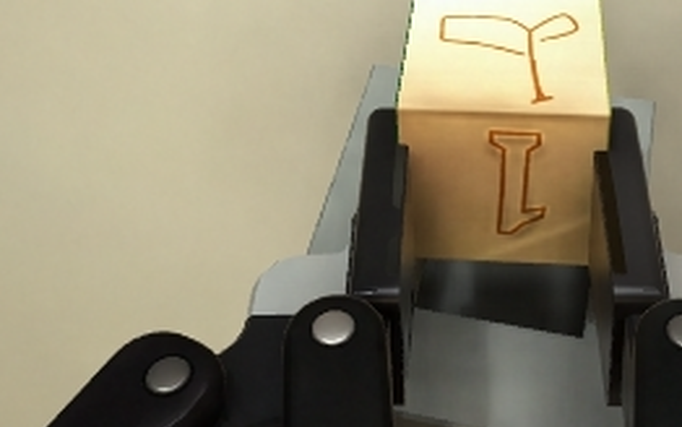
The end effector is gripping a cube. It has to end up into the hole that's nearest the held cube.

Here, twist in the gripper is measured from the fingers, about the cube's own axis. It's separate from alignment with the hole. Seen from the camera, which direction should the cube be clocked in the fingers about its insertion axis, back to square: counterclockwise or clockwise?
counterclockwise
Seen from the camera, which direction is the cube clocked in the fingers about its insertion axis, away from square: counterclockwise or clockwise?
clockwise
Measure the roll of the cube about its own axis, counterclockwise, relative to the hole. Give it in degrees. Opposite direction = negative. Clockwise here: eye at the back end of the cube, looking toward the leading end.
8
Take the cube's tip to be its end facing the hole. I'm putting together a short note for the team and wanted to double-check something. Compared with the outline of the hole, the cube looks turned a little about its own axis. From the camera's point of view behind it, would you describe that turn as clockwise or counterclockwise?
Counterclockwise
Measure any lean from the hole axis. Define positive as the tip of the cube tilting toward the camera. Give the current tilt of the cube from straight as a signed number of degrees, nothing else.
9
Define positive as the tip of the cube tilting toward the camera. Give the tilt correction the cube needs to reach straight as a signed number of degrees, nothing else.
-9
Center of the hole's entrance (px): (502, 240)
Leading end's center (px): (504, 193)
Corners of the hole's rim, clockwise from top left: (433, 155), (603, 181), (583, 338), (393, 303)
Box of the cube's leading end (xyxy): [404, 130, 601, 268]
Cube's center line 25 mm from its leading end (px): (504, 71)
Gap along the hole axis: 12.9 mm
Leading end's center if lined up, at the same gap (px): (502, 193)
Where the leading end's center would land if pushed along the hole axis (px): (504, 240)
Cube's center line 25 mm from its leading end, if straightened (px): (504, 89)
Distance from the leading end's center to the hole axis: 0.4 mm
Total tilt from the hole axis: 9°
